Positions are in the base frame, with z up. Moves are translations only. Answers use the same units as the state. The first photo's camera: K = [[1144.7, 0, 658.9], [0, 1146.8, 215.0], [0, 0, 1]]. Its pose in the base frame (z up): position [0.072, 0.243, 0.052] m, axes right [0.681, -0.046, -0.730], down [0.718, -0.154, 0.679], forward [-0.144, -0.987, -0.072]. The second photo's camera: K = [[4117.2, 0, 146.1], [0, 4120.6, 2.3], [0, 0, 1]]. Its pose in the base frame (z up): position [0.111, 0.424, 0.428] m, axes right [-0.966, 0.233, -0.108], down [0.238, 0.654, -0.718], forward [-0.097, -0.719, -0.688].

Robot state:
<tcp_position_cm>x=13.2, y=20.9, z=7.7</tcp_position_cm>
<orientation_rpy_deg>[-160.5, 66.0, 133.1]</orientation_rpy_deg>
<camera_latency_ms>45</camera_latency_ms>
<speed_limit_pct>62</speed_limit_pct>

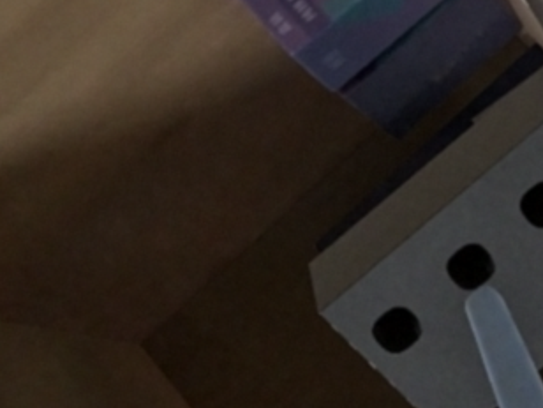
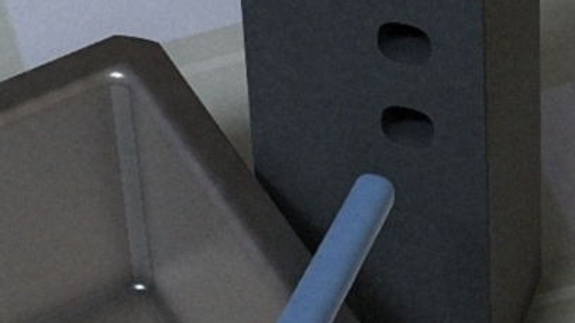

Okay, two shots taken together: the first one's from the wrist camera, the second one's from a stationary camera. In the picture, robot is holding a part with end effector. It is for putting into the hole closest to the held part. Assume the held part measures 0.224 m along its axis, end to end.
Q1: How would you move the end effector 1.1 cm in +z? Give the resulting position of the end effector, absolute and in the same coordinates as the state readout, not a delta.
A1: x=13.2, y=20.9, z=8.8
